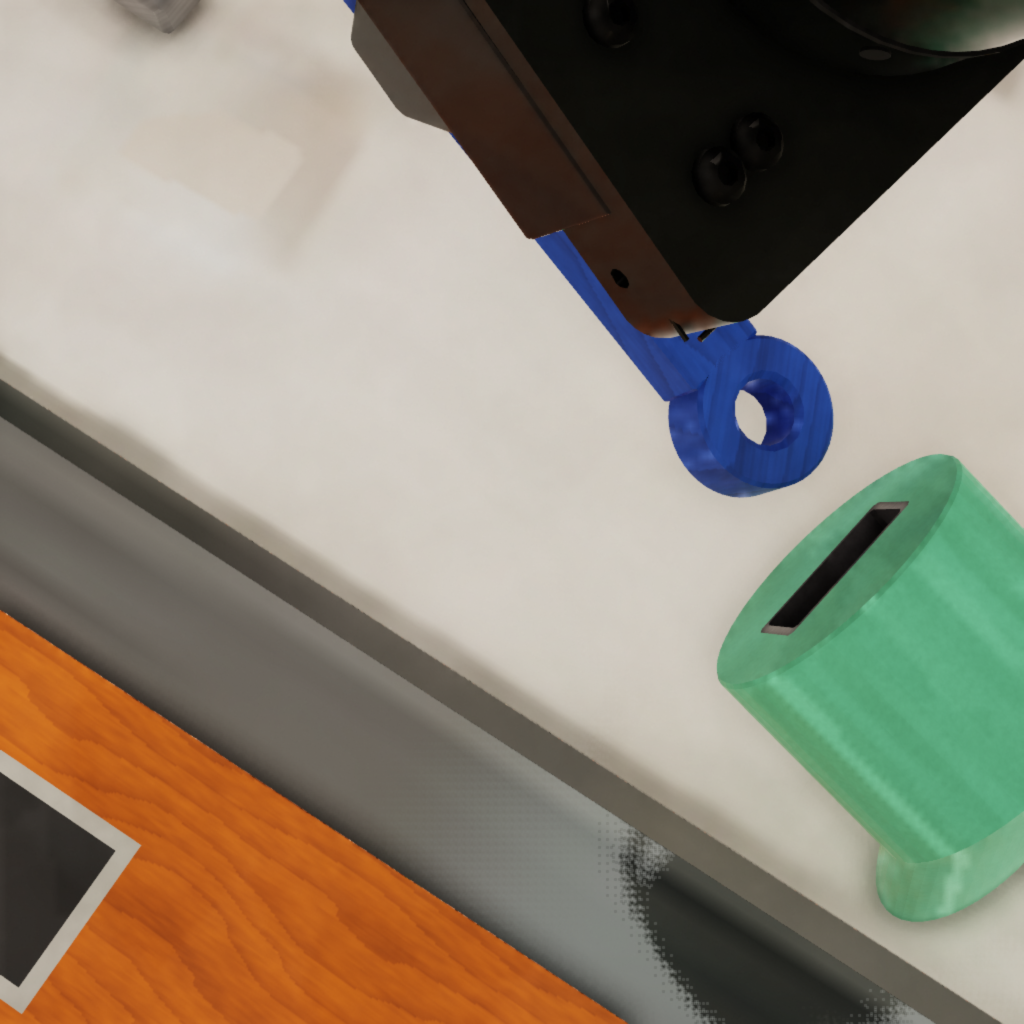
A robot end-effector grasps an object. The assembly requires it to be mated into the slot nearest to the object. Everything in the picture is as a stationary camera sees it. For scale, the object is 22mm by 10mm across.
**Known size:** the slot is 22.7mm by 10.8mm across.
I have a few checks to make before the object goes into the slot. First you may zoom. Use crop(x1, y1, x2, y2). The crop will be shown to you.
crop(614, 270, 1024, 680)
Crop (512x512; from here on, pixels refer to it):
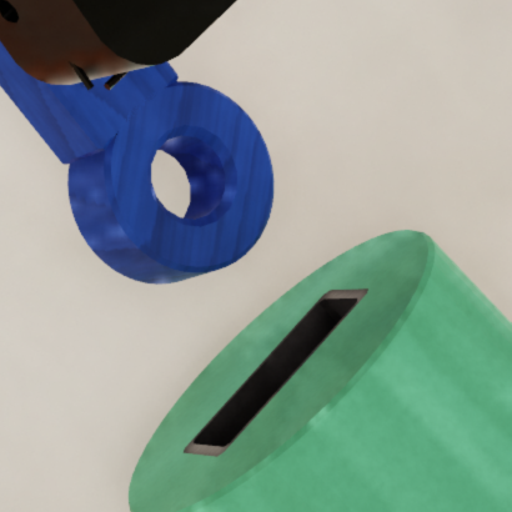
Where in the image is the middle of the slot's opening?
(274, 371)
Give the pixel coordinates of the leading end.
(229, 257)
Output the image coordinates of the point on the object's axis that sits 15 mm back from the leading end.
(149, 156)
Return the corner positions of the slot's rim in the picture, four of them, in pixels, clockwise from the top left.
(321, 299), (360, 298), (225, 447), (191, 443)
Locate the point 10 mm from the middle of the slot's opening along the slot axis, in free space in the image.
(214, 308)
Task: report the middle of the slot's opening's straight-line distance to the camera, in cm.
34.1 cm
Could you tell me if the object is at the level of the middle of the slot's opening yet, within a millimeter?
No
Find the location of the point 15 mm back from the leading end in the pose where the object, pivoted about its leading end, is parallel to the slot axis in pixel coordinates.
(140, 164)
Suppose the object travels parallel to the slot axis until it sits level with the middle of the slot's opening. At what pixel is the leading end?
(287, 317)
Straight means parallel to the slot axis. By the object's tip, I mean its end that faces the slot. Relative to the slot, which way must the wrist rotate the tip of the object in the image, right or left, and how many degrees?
Right, 5 degrees
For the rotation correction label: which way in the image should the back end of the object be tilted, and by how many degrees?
Left, 5°
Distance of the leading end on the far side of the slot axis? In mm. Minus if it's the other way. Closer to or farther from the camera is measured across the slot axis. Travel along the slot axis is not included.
+12.7
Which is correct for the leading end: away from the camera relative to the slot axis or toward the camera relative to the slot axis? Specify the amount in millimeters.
Away, 12.7 mm
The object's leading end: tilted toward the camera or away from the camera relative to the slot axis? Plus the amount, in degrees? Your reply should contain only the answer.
Toward, 1 degree
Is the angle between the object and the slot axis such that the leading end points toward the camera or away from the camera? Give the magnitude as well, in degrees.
Toward, 1 degree
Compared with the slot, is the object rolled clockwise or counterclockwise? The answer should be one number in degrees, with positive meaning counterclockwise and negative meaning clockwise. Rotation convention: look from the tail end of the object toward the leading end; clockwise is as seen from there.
+12
